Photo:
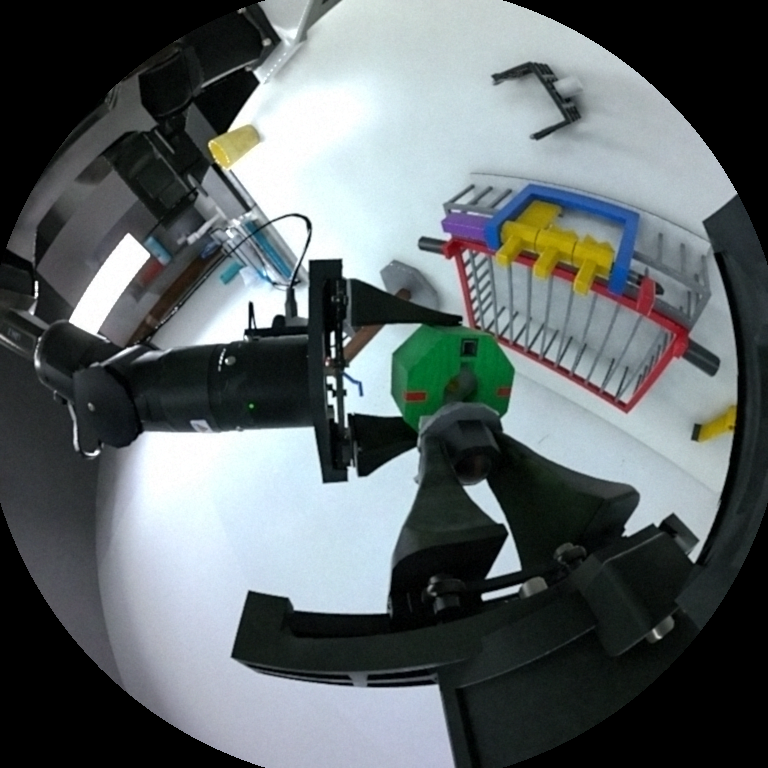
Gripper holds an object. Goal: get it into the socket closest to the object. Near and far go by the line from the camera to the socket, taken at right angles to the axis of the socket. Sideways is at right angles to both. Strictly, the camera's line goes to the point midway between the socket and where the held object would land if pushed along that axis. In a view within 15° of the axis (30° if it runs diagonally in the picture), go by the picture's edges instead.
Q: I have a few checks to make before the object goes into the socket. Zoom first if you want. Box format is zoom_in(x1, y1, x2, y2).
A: zoom_in(370, 320, 550, 500)
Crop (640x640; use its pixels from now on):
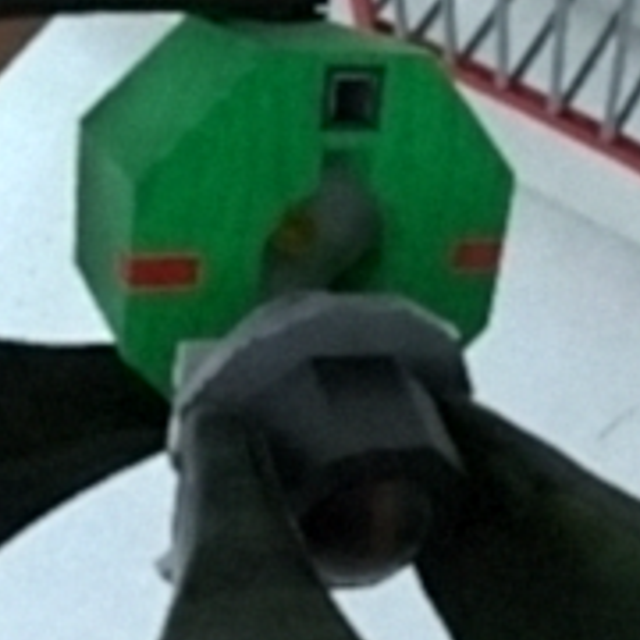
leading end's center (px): (297, 352)
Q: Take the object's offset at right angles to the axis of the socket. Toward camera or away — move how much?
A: 4.4 mm away from the camera.
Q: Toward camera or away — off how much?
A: 4.4 mm toward the camera.
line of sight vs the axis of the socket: 33.8°
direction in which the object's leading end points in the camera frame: [-0.06, -0.54, 0.84]
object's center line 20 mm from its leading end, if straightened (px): (359, 422)
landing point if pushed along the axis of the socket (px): (258, 308)
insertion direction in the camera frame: [-0.17, -0.32, 0.93]
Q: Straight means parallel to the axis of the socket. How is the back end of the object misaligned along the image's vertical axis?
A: Tilted down
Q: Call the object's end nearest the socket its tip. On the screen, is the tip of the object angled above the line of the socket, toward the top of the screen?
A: Yes
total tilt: 15.3°
